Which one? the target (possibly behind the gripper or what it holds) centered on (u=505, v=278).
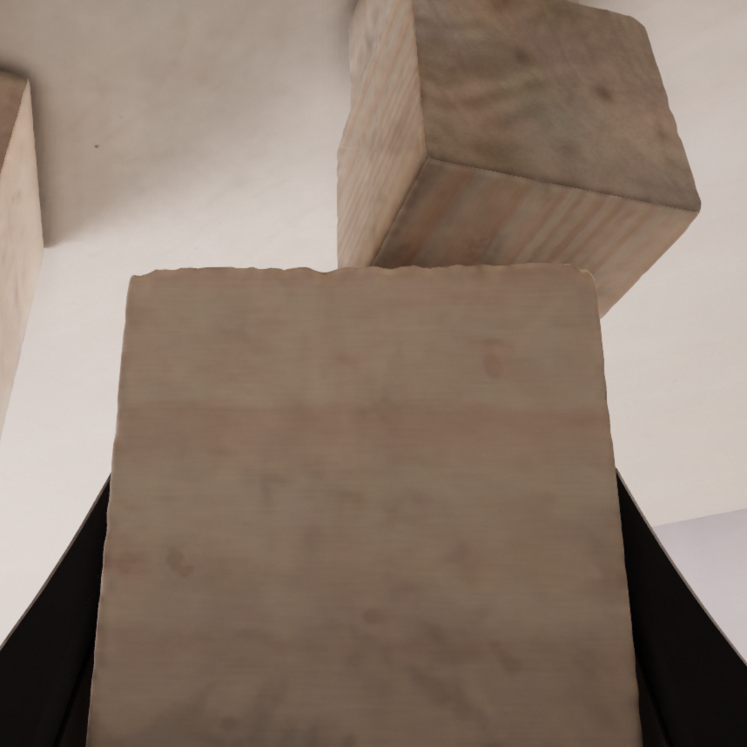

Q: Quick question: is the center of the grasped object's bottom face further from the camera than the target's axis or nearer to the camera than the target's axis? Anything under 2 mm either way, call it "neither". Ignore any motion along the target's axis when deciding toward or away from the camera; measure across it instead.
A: nearer
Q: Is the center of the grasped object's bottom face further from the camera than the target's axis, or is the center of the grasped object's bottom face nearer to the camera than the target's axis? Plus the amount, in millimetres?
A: nearer, 10.0 mm
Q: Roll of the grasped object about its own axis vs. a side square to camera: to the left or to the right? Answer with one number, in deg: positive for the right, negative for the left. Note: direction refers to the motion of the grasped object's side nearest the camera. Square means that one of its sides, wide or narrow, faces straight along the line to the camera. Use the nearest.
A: -0.6
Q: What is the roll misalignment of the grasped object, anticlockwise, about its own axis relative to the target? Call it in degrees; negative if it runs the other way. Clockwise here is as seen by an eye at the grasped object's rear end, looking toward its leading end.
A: 17.7
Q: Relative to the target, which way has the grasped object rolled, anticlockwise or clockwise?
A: anticlockwise
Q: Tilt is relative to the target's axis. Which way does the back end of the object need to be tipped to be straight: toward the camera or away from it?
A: The back end needs to be tipped toward the camera.
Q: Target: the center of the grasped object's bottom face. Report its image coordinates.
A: (360, 332)
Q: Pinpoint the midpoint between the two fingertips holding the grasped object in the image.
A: (361, 512)
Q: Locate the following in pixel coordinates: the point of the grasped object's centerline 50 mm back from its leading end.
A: (362, 666)
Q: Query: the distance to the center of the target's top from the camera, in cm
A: 15.5 cm
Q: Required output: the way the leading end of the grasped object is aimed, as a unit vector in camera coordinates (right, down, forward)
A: [0.00, -0.95, 0.32]
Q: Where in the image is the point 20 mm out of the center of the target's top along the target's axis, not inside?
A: (519, 376)
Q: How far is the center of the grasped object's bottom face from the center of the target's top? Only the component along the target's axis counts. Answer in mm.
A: 15.3 mm
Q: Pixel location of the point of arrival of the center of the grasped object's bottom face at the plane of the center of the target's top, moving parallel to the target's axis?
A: (358, 257)
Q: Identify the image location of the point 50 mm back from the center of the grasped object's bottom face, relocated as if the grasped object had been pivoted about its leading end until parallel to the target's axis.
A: (367, 659)
